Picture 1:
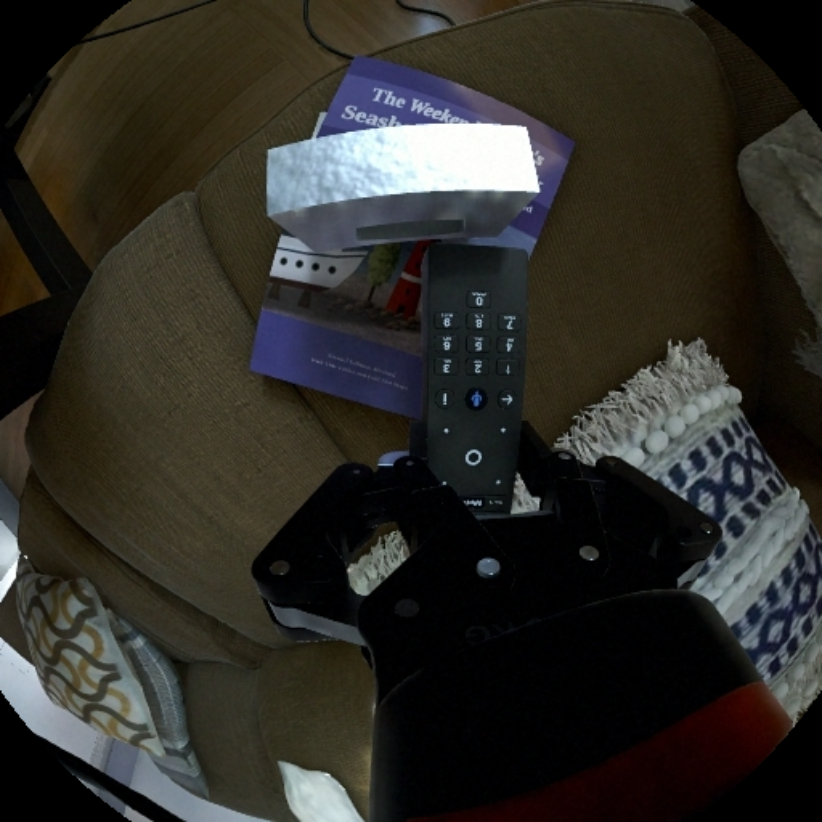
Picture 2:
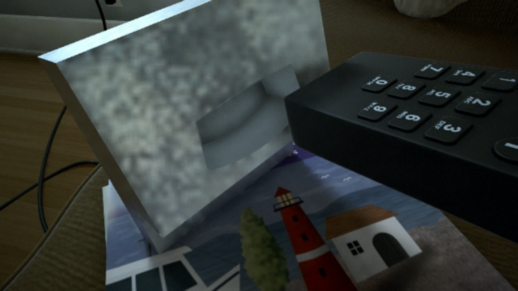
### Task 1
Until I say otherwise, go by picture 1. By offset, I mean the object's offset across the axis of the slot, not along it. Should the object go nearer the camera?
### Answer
Yes
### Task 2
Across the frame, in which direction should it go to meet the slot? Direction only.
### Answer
left
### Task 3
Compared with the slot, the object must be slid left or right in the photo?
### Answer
Left
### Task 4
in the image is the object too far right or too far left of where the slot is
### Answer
too far right
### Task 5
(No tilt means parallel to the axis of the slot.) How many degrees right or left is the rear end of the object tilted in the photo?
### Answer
5° left.
